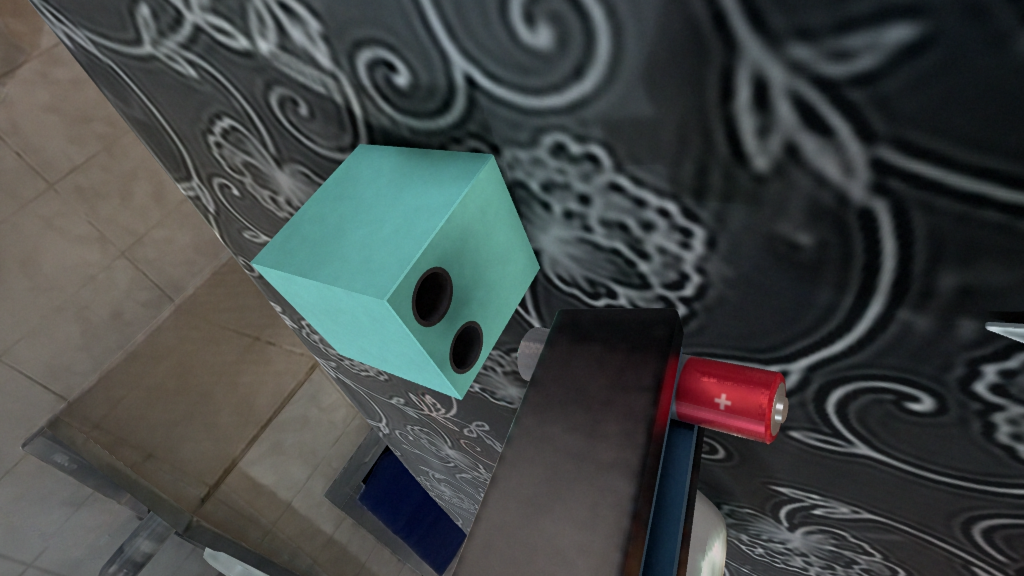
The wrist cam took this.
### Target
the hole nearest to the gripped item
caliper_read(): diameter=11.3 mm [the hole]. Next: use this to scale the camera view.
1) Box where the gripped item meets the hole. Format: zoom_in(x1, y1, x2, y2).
zoom_in(300, 90, 780, 570)
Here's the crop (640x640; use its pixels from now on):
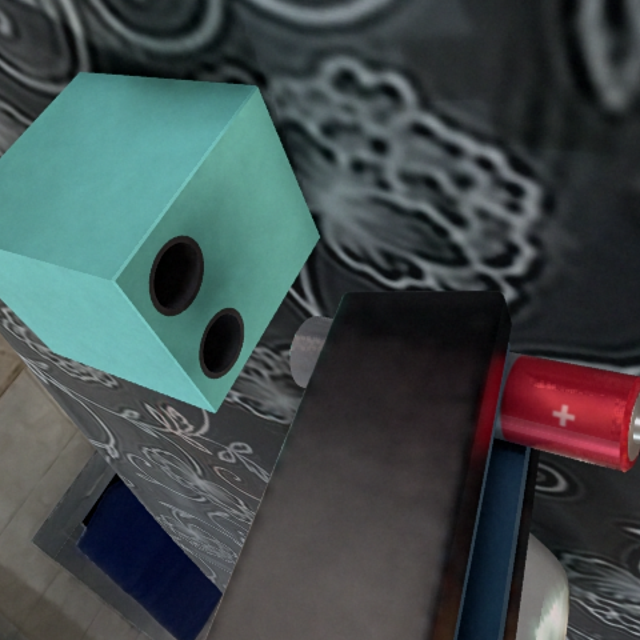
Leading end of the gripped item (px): (308, 351)
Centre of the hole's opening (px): (177, 276)
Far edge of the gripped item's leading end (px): (327, 355)
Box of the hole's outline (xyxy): [153, 242, 199, 309]
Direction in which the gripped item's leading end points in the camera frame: [-0.79, -0.11, 0.61]
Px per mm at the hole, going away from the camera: 3.9
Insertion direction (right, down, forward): [-0.83, -0.19, 0.52]
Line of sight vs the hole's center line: 51°
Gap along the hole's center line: 28 mm
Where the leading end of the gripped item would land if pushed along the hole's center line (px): (160, 307)
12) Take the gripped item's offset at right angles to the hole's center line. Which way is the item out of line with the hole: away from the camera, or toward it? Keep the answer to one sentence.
It is out of line toward the camera.
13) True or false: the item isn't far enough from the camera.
True
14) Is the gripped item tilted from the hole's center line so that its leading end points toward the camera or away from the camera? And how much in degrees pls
Away, 6°
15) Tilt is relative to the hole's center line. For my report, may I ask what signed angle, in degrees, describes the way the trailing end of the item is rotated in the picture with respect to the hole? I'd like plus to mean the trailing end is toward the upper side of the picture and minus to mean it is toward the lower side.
+3°
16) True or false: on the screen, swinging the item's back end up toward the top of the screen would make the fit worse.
True
